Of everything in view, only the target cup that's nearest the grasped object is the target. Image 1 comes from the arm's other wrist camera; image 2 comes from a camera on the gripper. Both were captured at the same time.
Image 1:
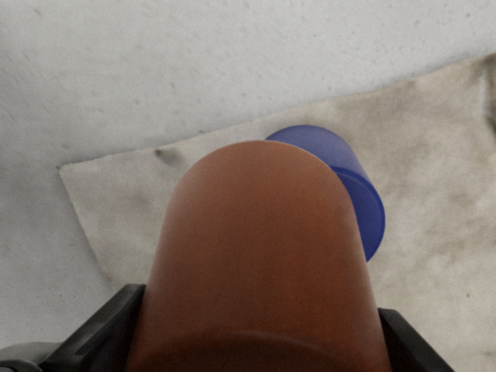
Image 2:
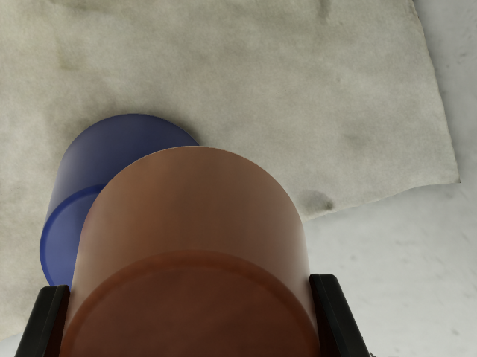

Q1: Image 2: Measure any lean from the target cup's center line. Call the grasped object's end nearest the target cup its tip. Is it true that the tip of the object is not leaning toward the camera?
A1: Yes

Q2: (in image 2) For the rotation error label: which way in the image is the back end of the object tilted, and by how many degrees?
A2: Left, 1.7°

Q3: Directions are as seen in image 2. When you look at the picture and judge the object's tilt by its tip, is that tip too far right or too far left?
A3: The tip is too far right.

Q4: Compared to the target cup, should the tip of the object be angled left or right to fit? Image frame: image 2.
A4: Left.

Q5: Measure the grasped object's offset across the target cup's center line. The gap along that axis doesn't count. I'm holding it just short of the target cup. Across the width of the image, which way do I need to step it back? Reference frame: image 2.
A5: To the left.

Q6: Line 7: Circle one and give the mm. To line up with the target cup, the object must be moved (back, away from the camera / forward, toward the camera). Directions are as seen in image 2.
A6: Back, away from the camera, 7.1 mm
